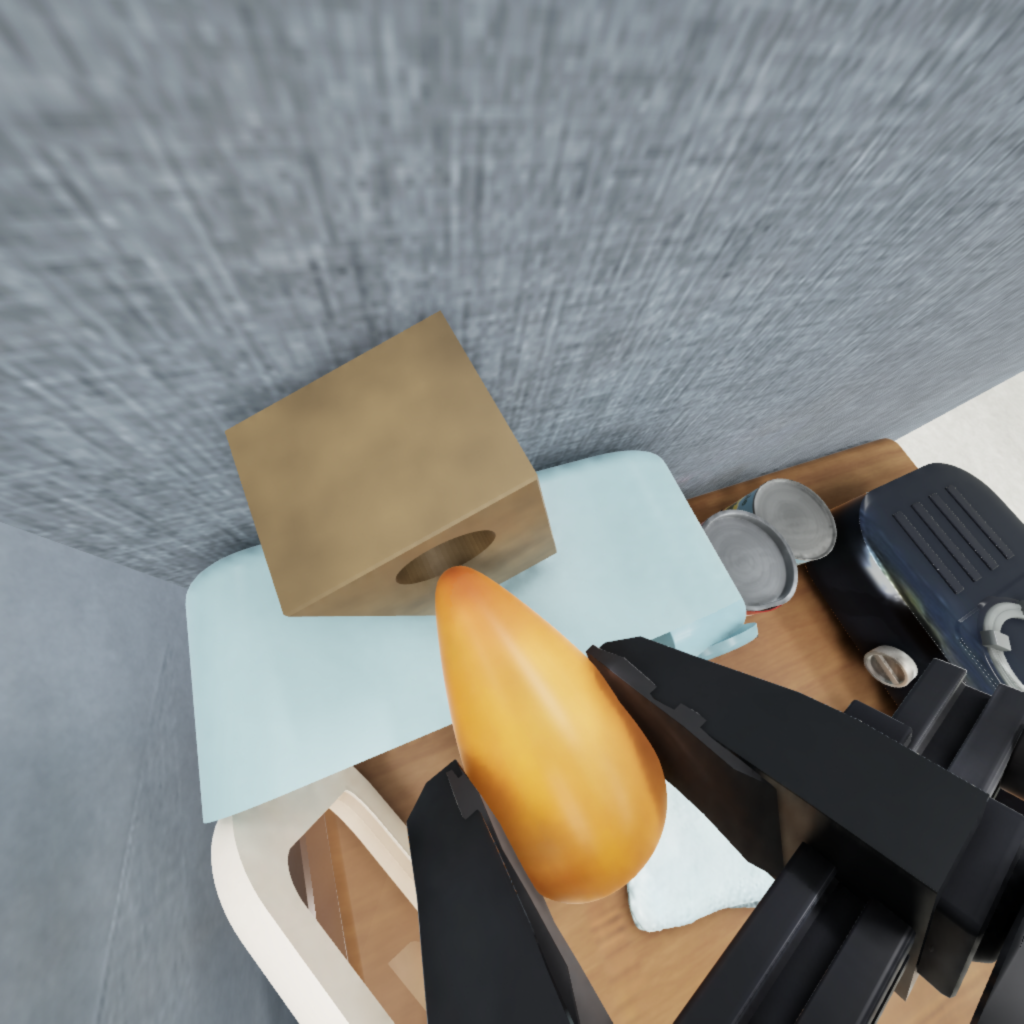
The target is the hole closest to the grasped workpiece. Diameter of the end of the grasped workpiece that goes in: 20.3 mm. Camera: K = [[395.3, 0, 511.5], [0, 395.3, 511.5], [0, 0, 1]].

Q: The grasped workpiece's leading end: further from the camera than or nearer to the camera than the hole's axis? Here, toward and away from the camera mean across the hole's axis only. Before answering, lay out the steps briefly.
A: Leading end at (448, 569), hole at (447, 558)
Gap along the axis ≈ 1.1 mm
Pushed straight in, it lands at (445, 564)
Its miss has a component of 5.0 px further from the camera
Scale that way ≈ 1.24 px/mm
Offset = 5.0 / 1.24 = 4.0 mm
So: Further
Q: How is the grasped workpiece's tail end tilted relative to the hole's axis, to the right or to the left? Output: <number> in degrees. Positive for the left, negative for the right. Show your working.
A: Leading end at (448, 569)
50 mm back along its center line: (588, 809)
If it were straight, that would be at (567, 823)
The difference has a component of 25.4 px to the right
At about 5.91 px/mm, that's 25.4 / 5.91 = 4.3 mm
Its tail end leans asin(4.3 / 50) = 5° that way, so its leading end points to the left
So: -5
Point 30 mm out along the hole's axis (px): (516, 704)
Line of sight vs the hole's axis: 75 deg
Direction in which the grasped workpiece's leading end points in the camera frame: [-0.53, -0.80, 0.28]
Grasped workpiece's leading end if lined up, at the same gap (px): (449, 562)
